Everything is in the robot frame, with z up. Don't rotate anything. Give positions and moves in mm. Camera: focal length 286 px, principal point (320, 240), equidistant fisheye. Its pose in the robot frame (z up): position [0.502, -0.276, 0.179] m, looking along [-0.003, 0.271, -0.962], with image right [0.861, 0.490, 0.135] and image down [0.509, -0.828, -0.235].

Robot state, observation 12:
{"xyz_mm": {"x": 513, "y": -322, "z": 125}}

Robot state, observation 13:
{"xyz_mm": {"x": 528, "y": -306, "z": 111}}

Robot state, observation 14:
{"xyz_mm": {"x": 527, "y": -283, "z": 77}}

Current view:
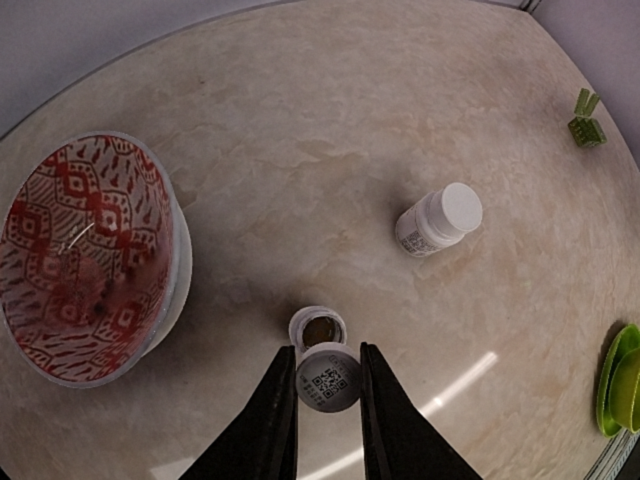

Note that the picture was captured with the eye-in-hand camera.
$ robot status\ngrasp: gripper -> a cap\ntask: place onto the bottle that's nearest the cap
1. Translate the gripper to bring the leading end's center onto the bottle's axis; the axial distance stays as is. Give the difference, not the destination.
{"x": -6, "y": 11, "z": 0}
